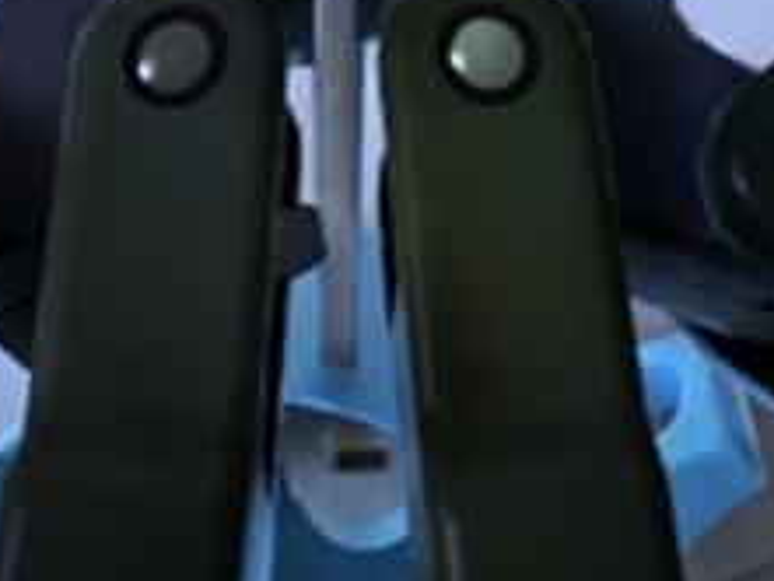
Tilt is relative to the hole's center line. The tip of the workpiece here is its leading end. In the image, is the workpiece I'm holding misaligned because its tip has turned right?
No
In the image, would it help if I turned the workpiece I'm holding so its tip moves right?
Yes
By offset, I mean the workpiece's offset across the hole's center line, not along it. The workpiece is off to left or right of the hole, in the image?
Left
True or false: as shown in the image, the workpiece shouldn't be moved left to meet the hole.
True
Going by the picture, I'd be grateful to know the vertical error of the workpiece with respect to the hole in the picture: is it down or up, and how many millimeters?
Up, 6.2 mm
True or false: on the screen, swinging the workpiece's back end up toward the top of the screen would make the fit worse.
True
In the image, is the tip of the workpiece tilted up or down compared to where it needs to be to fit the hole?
down
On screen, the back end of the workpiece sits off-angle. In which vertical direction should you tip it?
Down
